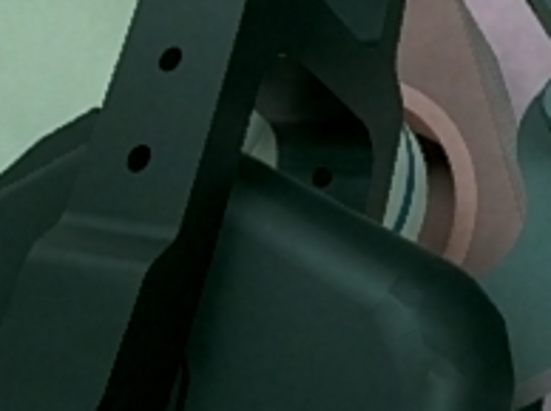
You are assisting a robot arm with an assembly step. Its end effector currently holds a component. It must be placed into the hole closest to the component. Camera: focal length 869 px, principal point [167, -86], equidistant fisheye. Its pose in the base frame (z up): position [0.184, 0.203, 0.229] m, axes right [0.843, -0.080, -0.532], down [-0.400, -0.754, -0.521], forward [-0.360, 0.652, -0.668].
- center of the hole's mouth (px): [332, 210]
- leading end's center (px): [313, 201]
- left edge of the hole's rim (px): [220, 233]
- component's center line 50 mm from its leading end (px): [187, 123]
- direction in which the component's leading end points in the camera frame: [0.55, 0.52, 0.65]
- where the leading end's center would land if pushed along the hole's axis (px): [338, 218]

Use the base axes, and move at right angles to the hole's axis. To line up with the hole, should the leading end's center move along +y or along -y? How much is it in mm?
+y, 2.3 mm

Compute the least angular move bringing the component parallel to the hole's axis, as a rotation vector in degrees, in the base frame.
[1, 1, 0]

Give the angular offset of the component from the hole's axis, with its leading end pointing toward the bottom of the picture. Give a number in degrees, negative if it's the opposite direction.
1

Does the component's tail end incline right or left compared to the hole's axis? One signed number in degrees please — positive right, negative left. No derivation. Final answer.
-1

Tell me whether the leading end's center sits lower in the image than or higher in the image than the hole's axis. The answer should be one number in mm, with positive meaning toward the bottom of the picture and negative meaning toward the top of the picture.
2.2

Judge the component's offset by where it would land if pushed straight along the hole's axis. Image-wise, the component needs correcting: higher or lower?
Higher

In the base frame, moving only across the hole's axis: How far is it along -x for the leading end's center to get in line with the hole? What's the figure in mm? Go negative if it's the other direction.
1.1

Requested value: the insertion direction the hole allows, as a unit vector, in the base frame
[0.00, 0.00, -1.00]

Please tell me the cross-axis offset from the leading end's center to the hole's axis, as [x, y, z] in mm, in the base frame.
[-1.1, 2.3, 0.0]
